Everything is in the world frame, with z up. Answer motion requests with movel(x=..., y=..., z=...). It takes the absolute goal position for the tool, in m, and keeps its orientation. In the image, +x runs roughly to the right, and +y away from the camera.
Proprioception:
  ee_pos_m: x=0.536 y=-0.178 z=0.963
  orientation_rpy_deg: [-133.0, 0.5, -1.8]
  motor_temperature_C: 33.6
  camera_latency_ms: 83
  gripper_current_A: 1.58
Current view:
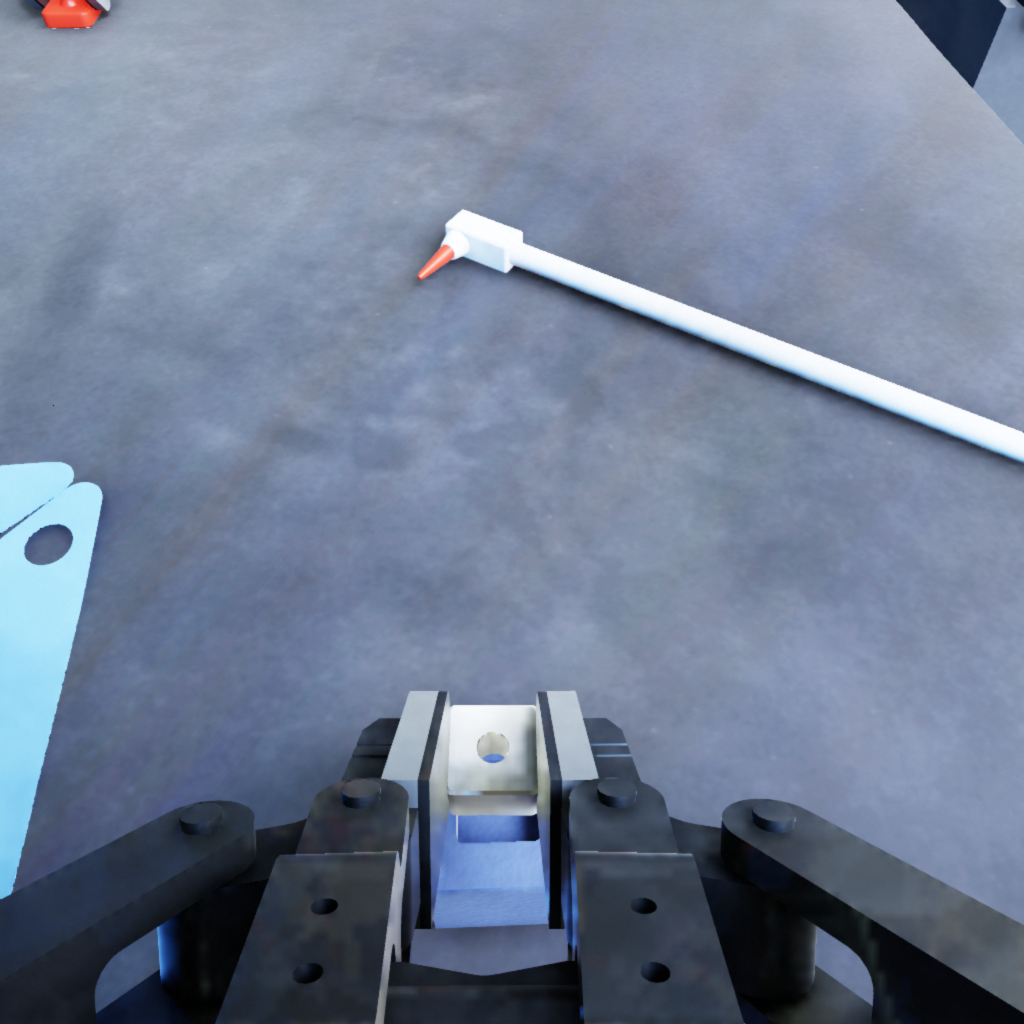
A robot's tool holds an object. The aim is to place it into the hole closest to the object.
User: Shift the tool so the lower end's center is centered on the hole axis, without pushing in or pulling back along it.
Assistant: movel(x=0.536, y=-0.175, z=0.963)

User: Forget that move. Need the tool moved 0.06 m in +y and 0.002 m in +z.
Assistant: movel(x=0.536, y=-0.118, z=0.965)

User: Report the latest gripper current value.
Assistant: 1.58 A
